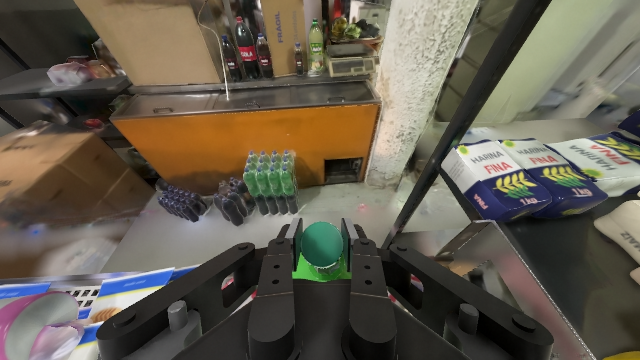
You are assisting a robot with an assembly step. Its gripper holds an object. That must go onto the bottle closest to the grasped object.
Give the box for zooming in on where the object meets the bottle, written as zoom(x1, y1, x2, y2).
zoom(280, 200, 380, 300)
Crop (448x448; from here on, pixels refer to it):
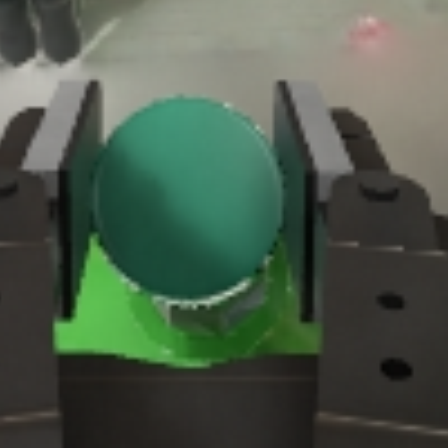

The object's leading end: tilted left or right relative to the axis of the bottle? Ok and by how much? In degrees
1 degree left

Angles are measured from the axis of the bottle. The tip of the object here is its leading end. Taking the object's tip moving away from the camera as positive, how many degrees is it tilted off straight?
17°

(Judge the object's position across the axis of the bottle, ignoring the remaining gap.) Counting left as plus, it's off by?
3.3 mm

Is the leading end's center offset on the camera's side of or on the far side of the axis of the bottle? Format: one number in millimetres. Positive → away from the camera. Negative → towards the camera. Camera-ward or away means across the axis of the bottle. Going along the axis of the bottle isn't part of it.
-2.3

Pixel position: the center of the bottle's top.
(206,243)

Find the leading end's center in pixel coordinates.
(187,205)

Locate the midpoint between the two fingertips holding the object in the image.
(188,148)

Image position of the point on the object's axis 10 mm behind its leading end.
(187,198)

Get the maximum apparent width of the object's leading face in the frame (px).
195

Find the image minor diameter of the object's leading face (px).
185

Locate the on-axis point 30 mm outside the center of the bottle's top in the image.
(206,171)

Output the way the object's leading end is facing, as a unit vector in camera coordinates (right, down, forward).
[0.01, 0.43, 0.91]

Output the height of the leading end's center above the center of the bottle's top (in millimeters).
21.9

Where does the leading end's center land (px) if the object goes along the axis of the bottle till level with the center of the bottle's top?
(189,255)

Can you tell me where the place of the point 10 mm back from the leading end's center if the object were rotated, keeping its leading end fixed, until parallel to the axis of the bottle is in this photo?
(186,179)

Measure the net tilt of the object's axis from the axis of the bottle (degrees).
17
